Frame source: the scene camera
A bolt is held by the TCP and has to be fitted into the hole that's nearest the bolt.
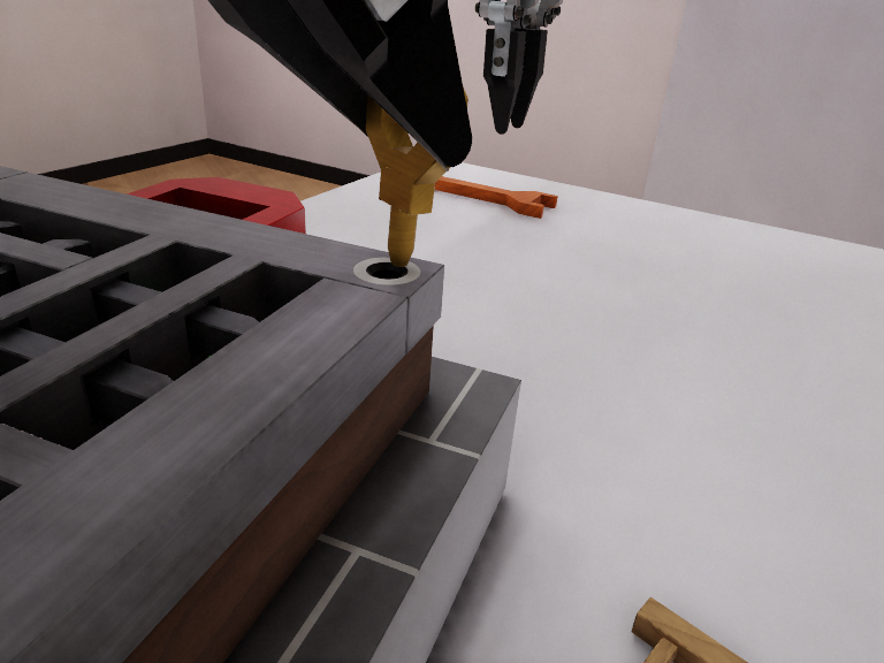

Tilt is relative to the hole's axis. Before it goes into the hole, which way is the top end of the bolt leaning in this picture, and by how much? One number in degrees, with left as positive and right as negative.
-3°

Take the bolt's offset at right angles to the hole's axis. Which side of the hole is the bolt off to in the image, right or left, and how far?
Right, 3 mm

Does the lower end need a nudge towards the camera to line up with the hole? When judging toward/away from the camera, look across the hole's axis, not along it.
yes
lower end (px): [399, 264]
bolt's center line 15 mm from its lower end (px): [405, 199]
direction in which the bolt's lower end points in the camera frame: [-0.12, 0.88, 0.45]
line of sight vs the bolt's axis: 69°

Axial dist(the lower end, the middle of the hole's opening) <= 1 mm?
yes
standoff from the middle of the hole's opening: 1 mm
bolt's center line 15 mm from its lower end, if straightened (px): [401, 200]
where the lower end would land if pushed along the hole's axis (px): [399, 267]
